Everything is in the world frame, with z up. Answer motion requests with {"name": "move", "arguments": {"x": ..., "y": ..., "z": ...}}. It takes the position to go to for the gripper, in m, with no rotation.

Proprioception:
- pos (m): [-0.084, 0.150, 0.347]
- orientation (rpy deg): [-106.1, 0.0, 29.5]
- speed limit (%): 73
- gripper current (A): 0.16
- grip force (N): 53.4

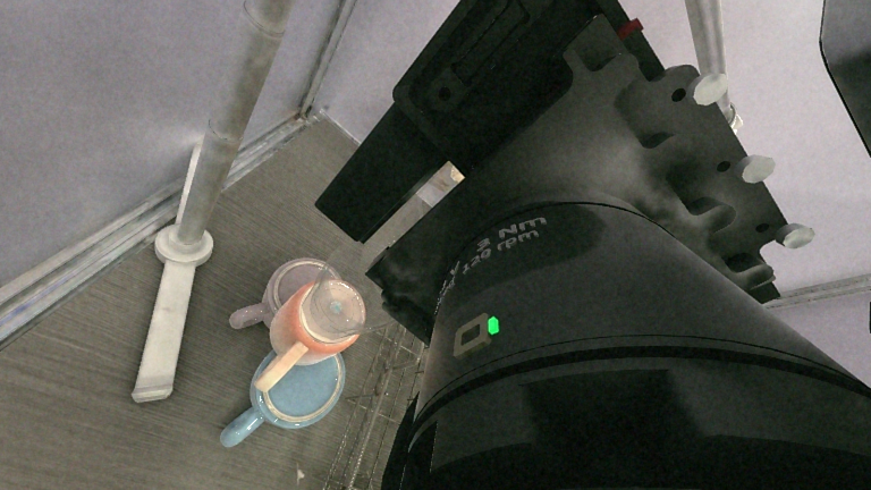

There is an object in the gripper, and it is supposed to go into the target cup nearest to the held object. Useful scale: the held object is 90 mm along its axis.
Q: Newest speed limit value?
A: 73%

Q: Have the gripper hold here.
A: {"name": "move", "arguments": {"x": -0.084, "y": 0.150, "z": 0.347}}
